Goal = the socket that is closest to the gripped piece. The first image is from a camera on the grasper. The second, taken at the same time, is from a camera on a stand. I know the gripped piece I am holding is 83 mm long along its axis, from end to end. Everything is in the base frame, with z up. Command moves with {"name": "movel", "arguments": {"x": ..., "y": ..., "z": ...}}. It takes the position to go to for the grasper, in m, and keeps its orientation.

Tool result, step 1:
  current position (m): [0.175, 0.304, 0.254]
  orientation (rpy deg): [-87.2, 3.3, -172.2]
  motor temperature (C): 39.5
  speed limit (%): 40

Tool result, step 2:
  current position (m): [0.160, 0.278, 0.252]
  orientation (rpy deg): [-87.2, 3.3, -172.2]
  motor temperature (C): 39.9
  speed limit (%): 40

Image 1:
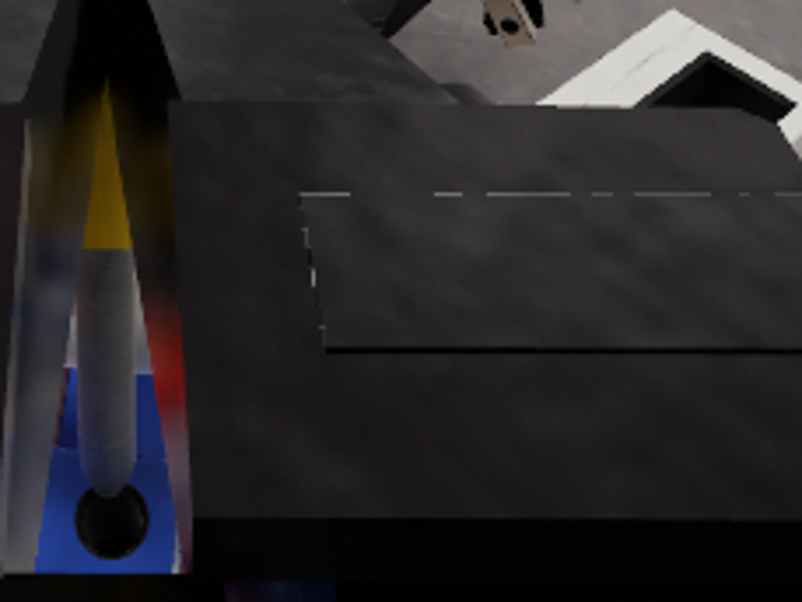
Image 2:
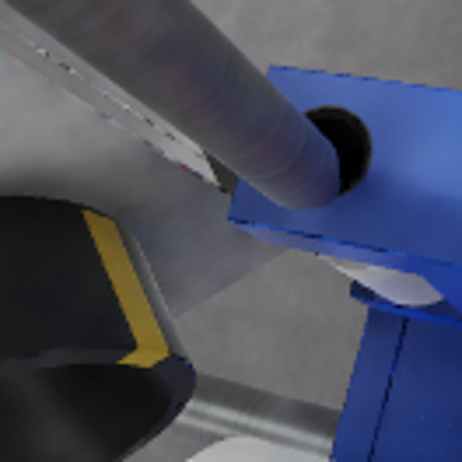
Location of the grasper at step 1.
[0.175, 0.304, 0.254]
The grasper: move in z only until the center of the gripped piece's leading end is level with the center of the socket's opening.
{"name": "movel", "arguments": {"x": 0.160, "y": 0.278, "z": 0.251}}
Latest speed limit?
40%
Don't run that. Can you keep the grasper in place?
{"name": "movel", "arguments": {"x": 0.160, "y": 0.278, "z": 0.252}}
